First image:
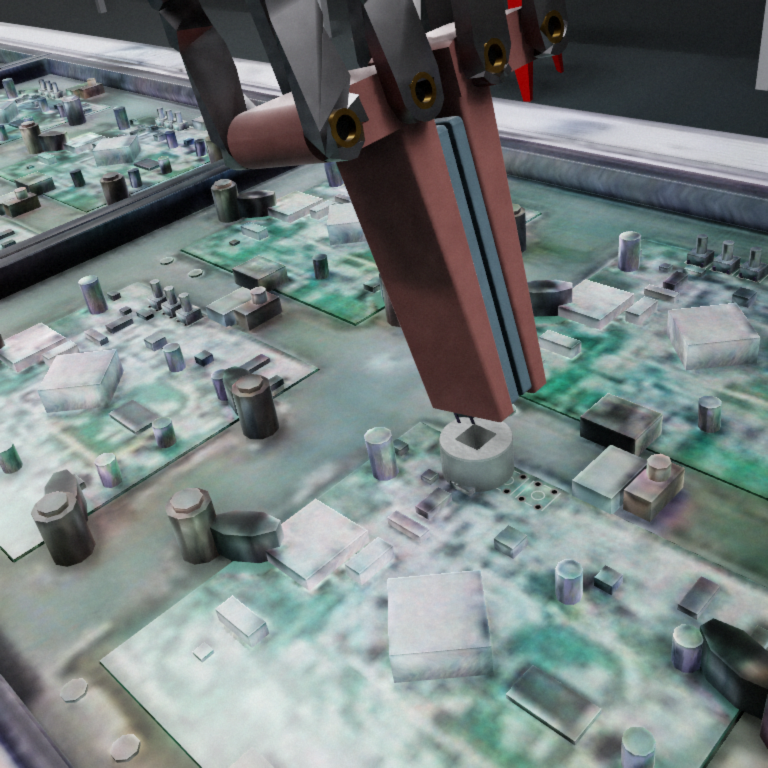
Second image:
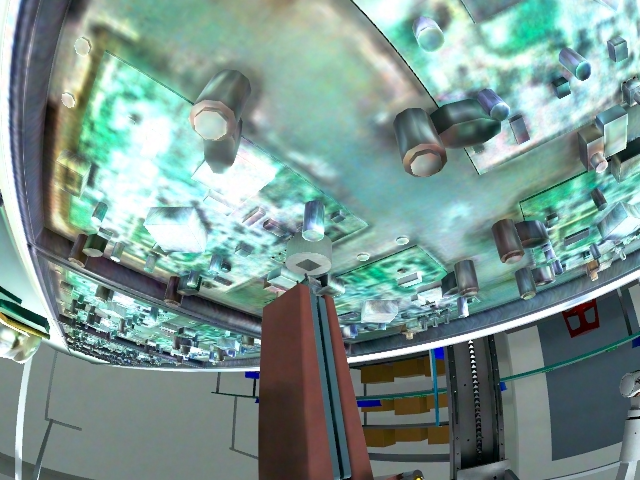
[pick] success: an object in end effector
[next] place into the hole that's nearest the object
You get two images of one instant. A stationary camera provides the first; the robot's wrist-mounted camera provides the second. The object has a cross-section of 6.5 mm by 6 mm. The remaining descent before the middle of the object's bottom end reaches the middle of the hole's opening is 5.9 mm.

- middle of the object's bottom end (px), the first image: [474, 416]
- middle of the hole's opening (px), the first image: [475, 436]
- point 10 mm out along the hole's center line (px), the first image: [473, 401]
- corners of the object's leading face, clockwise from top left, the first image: [457, 423], [475, 408], [491, 409], [474, 424]
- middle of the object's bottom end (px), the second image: [307, 280]
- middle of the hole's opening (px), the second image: [308, 265]
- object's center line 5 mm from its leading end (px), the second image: [310, 290]
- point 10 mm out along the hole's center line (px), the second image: [307, 290]
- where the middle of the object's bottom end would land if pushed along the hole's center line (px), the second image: [308, 265]
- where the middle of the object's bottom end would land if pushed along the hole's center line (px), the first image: [476, 436]
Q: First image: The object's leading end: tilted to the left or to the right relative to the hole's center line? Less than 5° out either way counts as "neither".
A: right
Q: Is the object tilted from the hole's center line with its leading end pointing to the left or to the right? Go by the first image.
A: right
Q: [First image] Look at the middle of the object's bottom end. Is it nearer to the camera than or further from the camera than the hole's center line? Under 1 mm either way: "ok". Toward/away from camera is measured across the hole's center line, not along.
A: ok
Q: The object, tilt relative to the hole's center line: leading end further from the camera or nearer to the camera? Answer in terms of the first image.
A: nearer
